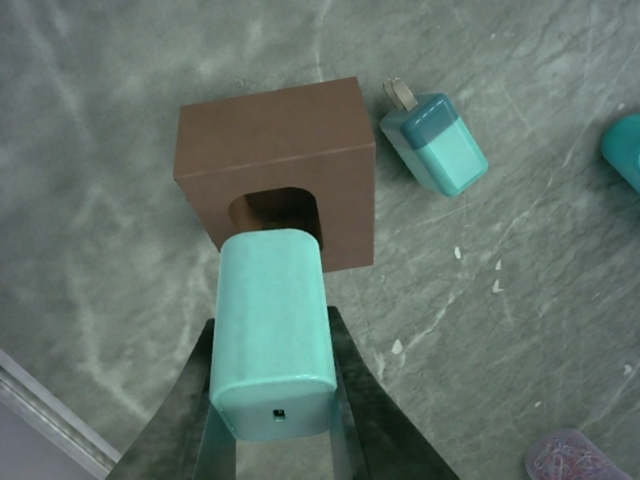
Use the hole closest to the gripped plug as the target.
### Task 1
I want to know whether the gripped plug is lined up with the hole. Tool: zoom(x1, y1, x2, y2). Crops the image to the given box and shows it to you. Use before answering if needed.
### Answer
zoom(60, 60, 450, 450)
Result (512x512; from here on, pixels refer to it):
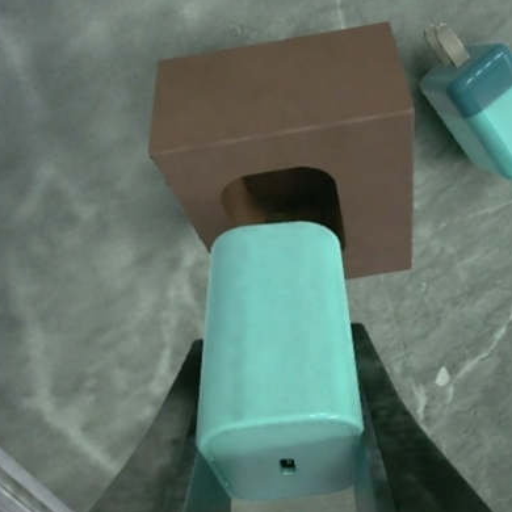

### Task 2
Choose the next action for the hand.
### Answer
Tilt the gripped plug's rear end 7 degrees away from the camera, pivoting on its leading end. Turn it 6 degrees counterclockwise, as seen from its rear end. Move the gripped plug 2.5 mm right and 4.4 mm away from the camera. Then slide it straight in.

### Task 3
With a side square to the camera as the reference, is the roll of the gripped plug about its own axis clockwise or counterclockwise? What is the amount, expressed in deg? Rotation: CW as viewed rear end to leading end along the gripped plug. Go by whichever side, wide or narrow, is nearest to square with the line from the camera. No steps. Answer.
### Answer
Counterclockwise, 4 degrees

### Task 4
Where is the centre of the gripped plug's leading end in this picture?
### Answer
(279, 231)

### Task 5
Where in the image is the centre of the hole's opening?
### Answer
(288, 224)

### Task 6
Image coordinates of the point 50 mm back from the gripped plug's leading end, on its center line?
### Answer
(286, 424)

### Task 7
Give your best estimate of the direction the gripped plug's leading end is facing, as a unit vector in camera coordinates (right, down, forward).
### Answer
[-0.10, -0.75, 0.65]

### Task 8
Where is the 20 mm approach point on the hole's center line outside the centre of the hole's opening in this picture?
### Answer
(294, 289)

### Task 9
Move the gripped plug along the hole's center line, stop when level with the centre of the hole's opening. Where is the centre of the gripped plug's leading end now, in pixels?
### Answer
(278, 215)

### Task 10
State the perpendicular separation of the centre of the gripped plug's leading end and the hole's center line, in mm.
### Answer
5.0 mm

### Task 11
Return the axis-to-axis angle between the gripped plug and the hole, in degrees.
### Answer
7 degrees
